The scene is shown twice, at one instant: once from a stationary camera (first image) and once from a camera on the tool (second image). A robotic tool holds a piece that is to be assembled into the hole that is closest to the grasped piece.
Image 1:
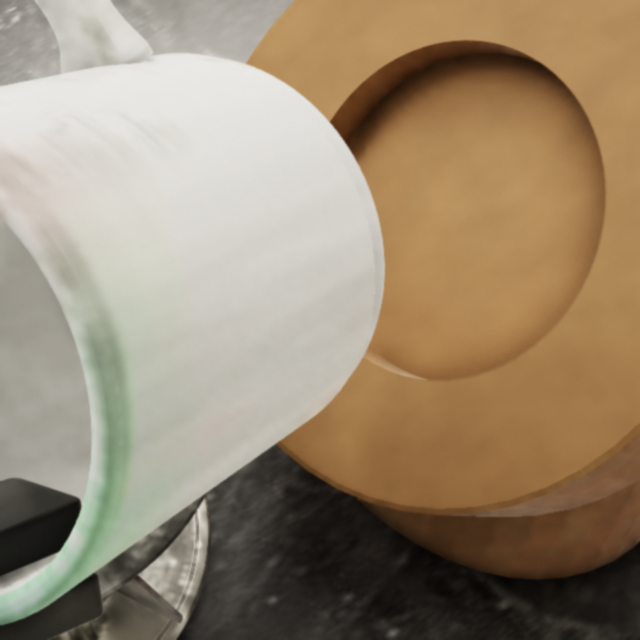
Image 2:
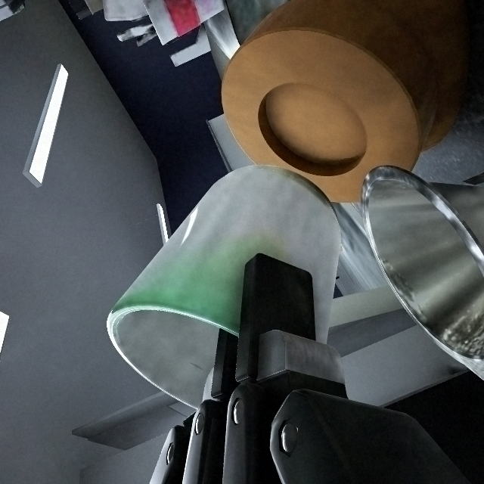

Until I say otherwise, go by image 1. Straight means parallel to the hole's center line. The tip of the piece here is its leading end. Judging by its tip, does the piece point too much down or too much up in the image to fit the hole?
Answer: up

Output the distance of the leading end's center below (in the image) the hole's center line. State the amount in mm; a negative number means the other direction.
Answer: +20.7

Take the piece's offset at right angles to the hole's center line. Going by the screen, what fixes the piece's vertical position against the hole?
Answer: Bring it higher

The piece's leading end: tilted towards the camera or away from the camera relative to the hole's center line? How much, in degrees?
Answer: away, 7.1°

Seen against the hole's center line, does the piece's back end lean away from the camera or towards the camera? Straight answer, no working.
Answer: towards
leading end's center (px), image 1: [222, 243]
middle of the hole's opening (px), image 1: [444, 209]
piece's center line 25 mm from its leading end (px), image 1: [147, 276]
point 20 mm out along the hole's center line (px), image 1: [403, 194]
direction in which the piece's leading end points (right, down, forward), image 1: [0.49, -0.28, 0.82]
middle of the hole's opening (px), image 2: [308, 134]
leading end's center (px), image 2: [271, 223]
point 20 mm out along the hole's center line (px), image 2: [296, 155]
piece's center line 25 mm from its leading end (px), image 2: [257, 253]
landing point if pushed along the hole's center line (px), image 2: [330, 122]
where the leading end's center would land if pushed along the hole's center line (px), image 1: [422, 295]

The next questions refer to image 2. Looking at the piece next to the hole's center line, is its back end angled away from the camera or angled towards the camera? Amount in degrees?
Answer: towards, 22.3°

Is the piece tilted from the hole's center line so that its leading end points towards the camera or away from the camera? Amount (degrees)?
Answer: away, 22.3°
